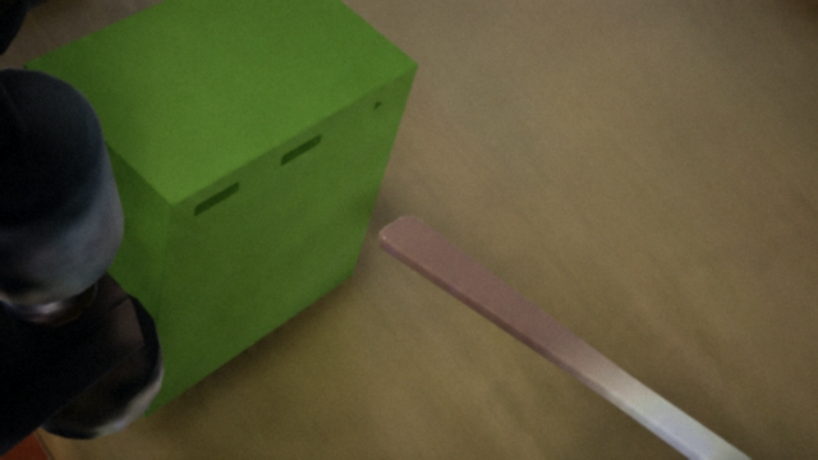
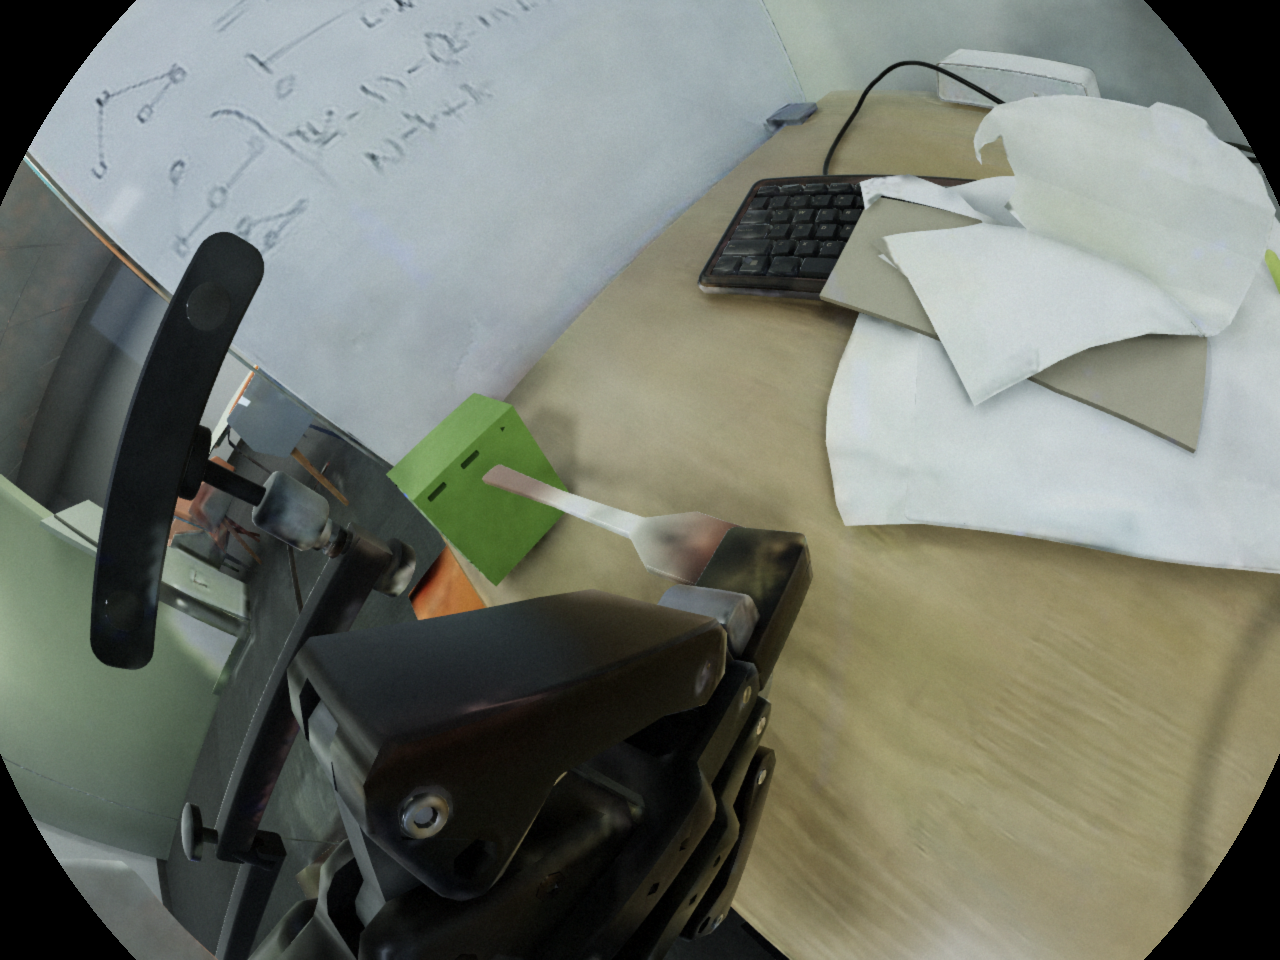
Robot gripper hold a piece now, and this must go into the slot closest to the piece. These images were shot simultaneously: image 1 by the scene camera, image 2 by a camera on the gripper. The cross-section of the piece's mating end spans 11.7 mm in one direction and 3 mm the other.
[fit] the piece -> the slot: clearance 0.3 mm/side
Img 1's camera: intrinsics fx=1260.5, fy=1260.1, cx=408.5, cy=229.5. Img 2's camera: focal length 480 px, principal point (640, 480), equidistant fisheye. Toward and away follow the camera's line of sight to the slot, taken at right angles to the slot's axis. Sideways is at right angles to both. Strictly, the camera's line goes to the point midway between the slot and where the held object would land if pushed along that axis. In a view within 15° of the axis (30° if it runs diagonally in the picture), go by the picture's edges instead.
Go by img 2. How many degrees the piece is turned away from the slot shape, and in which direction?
5° clockwise
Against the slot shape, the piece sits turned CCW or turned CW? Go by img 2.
CW
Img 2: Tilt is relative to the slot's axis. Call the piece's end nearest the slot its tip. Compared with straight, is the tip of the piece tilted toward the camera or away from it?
The tip is tilted 6° away from the camera.
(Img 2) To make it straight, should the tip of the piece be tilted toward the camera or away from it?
The tip should be tilted 6° toward the camera.
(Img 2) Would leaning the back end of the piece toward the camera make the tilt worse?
Yes
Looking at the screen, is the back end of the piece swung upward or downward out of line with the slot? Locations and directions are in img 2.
upward
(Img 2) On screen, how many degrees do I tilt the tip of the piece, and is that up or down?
4°, up
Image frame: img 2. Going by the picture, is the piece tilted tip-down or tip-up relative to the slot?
tip-down
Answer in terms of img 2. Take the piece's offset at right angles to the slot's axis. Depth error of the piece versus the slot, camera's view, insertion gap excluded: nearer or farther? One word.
nearer
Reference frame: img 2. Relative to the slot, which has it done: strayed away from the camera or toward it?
toward
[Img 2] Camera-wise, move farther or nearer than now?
Farther
